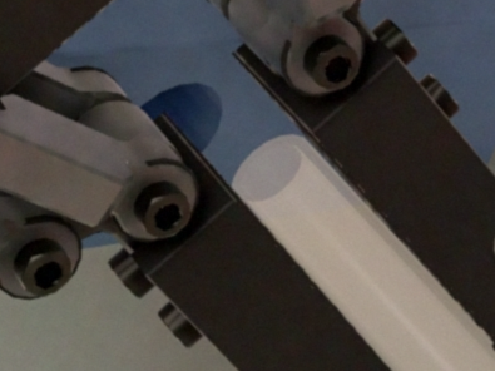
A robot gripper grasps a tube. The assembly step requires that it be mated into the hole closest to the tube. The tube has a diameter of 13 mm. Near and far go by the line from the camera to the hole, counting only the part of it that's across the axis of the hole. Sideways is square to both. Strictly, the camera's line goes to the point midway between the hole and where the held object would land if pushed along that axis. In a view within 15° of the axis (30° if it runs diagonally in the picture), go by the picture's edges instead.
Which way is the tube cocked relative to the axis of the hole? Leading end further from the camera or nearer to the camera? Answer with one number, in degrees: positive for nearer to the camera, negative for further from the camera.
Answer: -1
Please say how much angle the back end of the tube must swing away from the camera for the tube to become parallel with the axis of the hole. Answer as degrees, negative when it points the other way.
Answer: 1
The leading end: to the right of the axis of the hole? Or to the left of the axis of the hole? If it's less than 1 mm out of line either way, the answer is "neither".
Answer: Right
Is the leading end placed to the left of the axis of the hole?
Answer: No
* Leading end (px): [271, 172]
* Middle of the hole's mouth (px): [168, 134]
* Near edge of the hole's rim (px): [141, 105]
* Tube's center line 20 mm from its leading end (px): [355, 266]
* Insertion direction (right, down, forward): [-0.60, -0.60, 0.53]
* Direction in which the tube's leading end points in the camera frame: [-0.60, -0.59, 0.54]
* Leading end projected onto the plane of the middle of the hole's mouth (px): [211, 105]
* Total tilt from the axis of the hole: 1°
